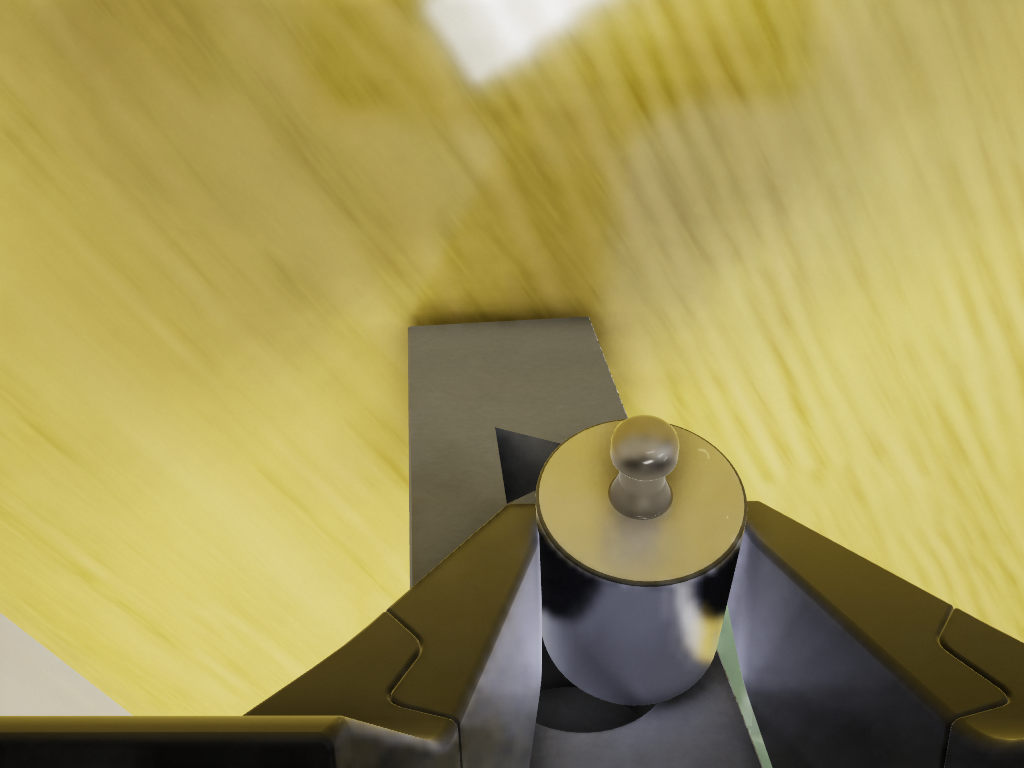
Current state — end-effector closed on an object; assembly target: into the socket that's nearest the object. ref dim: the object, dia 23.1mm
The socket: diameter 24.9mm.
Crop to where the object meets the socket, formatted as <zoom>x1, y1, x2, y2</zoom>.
<zoom>330, 130, 940, 740</zoom>
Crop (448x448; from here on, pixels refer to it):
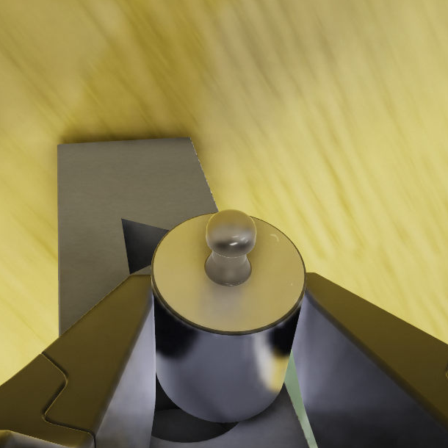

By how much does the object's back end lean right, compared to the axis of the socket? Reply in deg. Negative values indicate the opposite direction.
0

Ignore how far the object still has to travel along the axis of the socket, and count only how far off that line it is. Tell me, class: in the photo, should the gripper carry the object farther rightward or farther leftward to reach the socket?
It should carry it farther leftward.

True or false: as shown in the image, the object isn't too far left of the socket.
True

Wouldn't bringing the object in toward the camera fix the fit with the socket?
Yes

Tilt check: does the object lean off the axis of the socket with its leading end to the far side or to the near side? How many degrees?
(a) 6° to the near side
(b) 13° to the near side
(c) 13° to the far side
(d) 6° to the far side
c

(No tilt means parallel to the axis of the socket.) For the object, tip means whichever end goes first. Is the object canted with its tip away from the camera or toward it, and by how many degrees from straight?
Tip away from the camera, 13°
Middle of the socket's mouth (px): [181, 382]
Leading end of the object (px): [219, 361]
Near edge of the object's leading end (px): [216, 423]
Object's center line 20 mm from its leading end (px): [225, 294]
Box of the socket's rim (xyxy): [112, 332, 252, 442]
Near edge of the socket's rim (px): [175, 442]
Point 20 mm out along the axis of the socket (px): [185, 296]
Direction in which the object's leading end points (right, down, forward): [0.04, 0.71, 0.70]
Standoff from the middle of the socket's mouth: 3 mm
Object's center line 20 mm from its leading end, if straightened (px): [226, 274]
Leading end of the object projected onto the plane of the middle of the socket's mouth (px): [218, 371]
